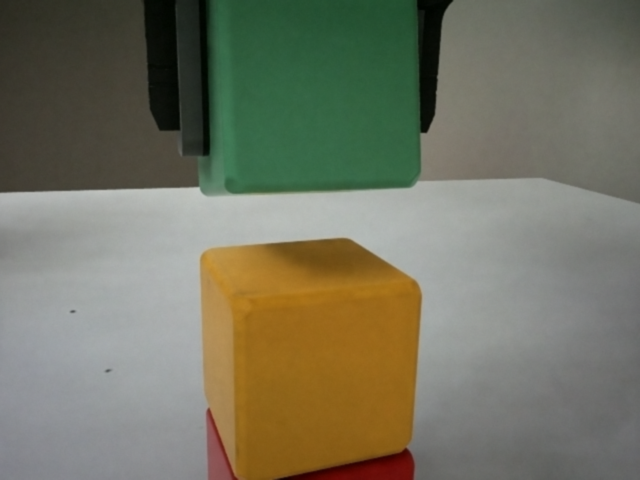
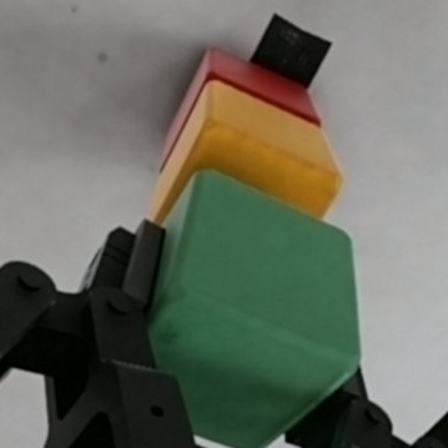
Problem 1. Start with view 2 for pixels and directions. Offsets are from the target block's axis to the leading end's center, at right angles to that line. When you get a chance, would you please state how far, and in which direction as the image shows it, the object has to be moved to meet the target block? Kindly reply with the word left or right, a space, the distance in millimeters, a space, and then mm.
right 2 mm

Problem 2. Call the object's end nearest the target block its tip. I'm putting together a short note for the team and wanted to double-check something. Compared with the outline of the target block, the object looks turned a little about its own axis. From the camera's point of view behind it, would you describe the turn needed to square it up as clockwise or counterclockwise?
Counterclockwise

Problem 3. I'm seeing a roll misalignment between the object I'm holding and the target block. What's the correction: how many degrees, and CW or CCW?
2° CCW

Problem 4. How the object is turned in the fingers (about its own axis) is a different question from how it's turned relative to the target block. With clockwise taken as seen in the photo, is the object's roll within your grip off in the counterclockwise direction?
Yes

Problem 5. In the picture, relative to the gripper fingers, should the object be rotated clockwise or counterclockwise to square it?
It should be rotated clockwise.

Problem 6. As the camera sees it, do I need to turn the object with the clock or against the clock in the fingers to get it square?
with

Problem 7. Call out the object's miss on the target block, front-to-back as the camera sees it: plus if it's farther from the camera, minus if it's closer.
+3 mm

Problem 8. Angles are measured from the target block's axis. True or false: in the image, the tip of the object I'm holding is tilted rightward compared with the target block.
True

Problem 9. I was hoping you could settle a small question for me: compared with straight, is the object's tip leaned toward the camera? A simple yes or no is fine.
Yes
